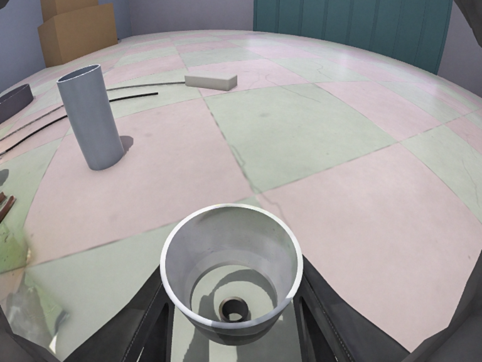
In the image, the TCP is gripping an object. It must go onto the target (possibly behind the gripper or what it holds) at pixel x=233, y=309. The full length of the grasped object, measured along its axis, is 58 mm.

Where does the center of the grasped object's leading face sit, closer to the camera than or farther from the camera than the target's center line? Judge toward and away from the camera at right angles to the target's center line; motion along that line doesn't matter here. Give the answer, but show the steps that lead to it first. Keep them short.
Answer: Bottom at [233, 301], target at [233, 309]
Gap along the axis ≈ 6.0 mm
Pushed straight on, it lands at [233, 304]
Its miss has a component of 4.8 px farther from the camera
Scale that way ≈ 1.51 px/mm
Offset = 4.8 / 1.51 = 3.2 mm
=> Farther
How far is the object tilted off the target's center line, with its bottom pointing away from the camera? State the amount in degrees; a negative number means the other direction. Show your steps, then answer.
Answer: Bottom at [233, 301]
50 mm back along its center line: [231, 266]
If it were straight, that would be at [231, 265]
The difference has a component of 1.2 px closer to the camera
At about 2.19 px/mm, that's 1.2 / 2.19 = 0.5 mm
Its rear end leans asin(0.5 / 50) = 1° that way, so its bottom points farther from the camera
=> 1
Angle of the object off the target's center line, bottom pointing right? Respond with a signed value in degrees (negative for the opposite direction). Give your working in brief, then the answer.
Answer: Bottom at [233, 301]
50 mm back along its center line: [231, 266]
If it were straight, that would be at [231, 265]
The difference has a component of 0.1 px left
At about 2.5 px/mm, that's 0.1 / 2.5 = 0.0 mm
Its rear end leans asin(0.0 / 50) = 0° that way
=> 0
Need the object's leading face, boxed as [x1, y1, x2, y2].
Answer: [188, 262, 279, 345]
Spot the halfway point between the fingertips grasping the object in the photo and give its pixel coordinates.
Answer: [232, 266]
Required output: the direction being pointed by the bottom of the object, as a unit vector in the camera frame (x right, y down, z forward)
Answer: [-0.01, 0.73, 0.68]
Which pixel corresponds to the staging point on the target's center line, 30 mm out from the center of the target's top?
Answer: [232, 293]
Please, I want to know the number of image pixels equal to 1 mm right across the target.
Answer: 1.7
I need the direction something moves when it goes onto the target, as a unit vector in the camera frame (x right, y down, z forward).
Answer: [-0.01, 0.74, 0.67]
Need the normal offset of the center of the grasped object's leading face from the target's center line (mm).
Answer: 3.2
